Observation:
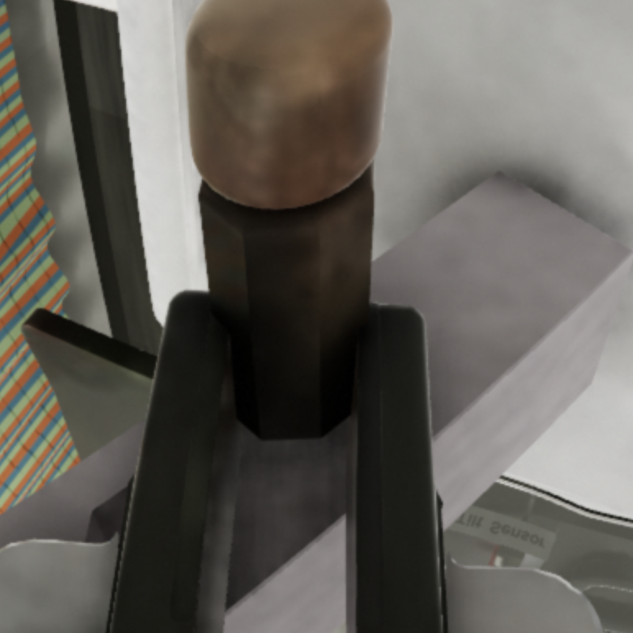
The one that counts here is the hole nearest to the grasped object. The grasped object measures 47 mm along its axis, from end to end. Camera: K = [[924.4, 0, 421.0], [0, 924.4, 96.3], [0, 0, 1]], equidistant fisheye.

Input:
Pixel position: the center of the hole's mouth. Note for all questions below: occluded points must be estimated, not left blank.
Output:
(154, 538)
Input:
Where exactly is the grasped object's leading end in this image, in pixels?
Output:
(296, 393)
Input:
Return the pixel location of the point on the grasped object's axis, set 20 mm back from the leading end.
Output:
(287, 263)
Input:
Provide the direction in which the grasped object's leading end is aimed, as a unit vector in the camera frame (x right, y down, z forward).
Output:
[-0.06, 0.81, 0.58]
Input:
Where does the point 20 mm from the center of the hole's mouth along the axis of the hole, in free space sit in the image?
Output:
(122, 439)
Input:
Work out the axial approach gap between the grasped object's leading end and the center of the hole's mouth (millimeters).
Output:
11.6 mm
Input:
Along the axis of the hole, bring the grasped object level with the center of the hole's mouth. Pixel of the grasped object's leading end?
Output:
(299, 451)
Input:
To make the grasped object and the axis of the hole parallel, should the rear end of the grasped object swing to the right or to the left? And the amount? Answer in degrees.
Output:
Right, 1°
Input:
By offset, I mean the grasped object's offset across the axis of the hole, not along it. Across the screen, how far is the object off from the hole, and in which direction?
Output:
17.7 mm to the right
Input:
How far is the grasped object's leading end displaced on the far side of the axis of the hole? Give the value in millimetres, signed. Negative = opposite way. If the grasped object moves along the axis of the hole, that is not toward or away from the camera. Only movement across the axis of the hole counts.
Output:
8.6
